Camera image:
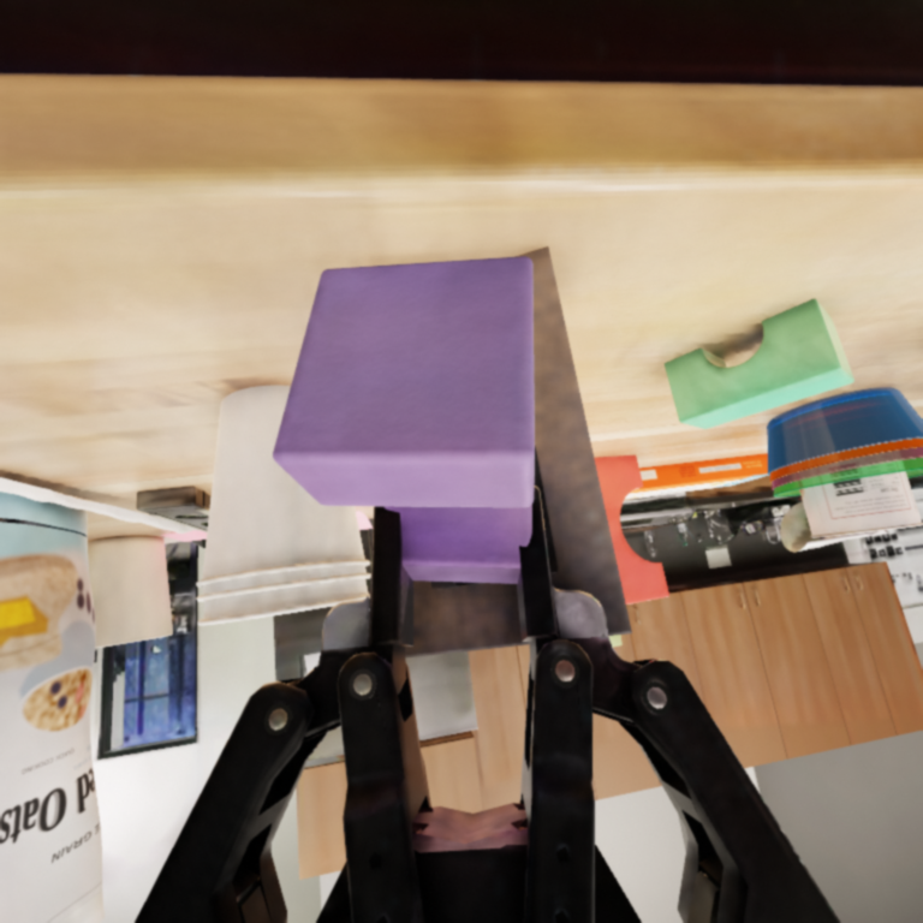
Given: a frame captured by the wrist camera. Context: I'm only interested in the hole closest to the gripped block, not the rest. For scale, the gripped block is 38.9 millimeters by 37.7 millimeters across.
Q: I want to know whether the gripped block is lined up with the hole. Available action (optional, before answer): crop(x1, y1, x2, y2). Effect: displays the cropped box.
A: crop(270, 200, 790, 720)
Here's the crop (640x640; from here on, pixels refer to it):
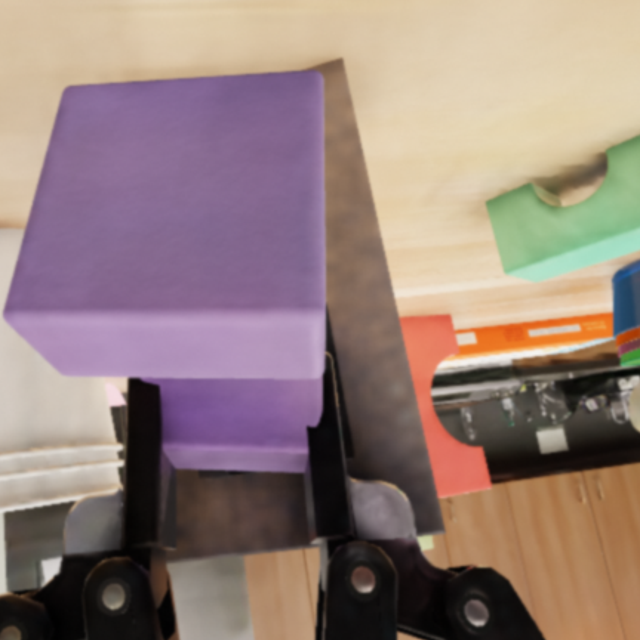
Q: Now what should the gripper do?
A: Swing the gripped block's rear end 8° left and 15° down in the image, pivoting on its leading end. Twist it 9° counterclockwise, as seen from its rear end. Shift the gripped block 0.28 cm right and 0.11 cm up in the image. Then push it straight in.
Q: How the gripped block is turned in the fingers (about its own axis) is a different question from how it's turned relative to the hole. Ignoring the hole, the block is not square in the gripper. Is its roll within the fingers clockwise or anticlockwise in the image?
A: Clockwise
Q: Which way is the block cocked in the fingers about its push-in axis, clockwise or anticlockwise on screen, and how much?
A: clockwise, 6°
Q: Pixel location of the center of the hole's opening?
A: (262, 388)
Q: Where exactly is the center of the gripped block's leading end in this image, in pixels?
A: (242, 390)
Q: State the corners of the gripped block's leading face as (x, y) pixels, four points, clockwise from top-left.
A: (174, 318), (321, 317), (323, 474), (156, 469)
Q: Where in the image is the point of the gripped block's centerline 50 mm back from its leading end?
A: (207, 283)
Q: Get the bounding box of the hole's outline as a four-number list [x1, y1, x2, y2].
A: [180, 295, 355, 481]
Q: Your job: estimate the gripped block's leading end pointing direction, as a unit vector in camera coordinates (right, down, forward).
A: [0.13, 0.45, 0.88]
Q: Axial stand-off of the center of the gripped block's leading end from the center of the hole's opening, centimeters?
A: Unclear when looking along the axis: roughly 0.20 to 1.80 cm. A look from the side would settle it.
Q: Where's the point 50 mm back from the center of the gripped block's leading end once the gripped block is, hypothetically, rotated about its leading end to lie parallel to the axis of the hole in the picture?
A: (158, 364)
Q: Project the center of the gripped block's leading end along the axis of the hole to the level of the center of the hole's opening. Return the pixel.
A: (251, 393)
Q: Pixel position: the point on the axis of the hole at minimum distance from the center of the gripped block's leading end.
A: (254, 385)
